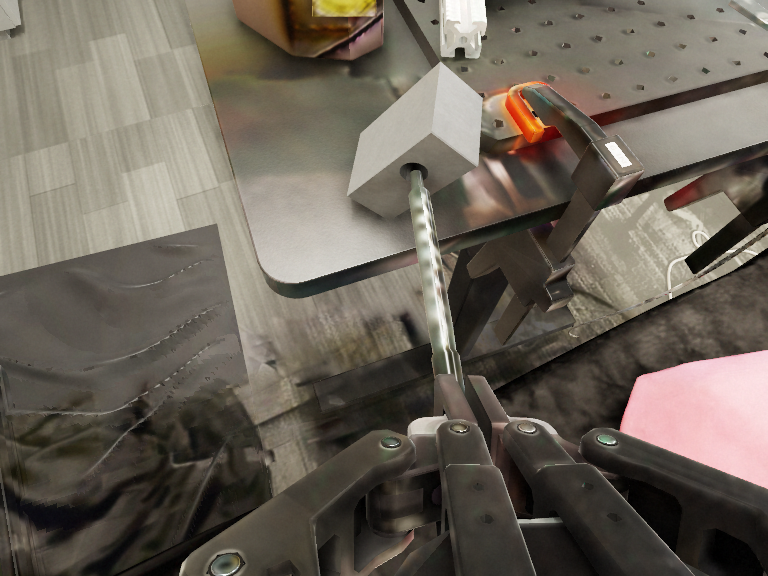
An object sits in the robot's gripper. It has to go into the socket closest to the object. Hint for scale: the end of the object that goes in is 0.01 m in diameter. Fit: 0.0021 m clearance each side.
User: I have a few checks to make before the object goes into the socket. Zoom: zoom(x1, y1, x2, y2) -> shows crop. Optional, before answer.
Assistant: zoom(370, 120, 470, 220)
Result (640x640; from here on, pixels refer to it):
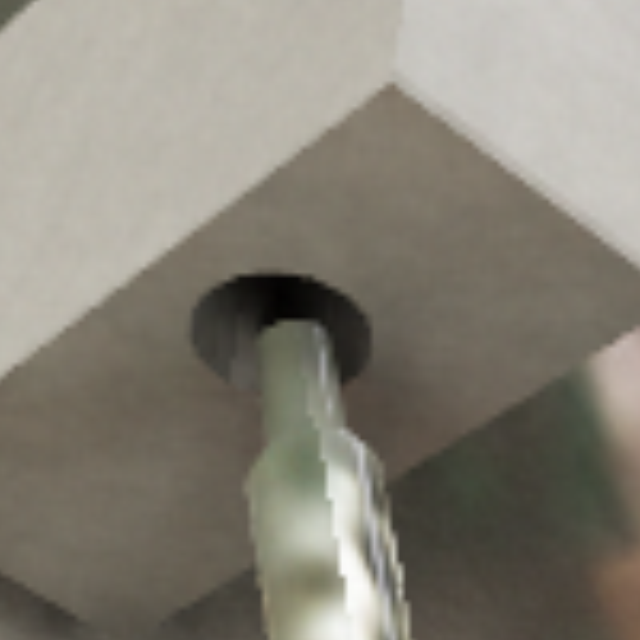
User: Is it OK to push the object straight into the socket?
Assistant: Not yet. Tilt the object's rear end 13° left and 3° to the far side, pivoting on its leading end. Then push it straight in.
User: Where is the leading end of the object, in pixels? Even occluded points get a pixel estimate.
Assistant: (291, 346)
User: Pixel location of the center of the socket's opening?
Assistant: (280, 336)
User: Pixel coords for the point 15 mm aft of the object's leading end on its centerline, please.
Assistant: (316, 499)
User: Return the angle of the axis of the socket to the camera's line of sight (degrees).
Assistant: 49°
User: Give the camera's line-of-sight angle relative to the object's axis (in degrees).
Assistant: 48°
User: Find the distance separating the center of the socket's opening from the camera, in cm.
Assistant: 23.8 cm
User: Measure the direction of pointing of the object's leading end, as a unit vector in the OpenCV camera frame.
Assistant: [-0.09, -0.87, 0.48]
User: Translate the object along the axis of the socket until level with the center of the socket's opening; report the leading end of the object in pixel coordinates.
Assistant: (293, 337)
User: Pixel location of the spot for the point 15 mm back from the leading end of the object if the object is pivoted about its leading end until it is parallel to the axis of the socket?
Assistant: (269, 503)
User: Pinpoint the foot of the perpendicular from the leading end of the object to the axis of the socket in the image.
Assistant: (279, 345)
